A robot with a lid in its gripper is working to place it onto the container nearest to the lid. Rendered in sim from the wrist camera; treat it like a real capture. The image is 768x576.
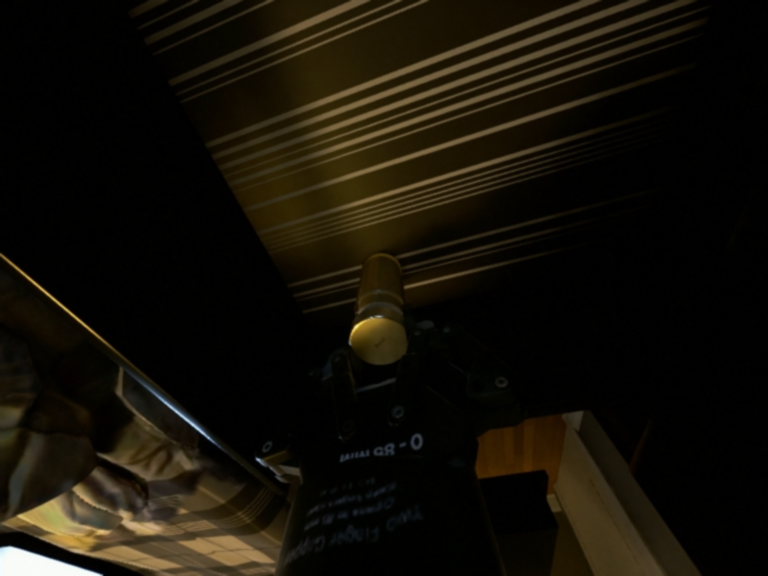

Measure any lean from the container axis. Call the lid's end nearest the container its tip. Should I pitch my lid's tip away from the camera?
No.
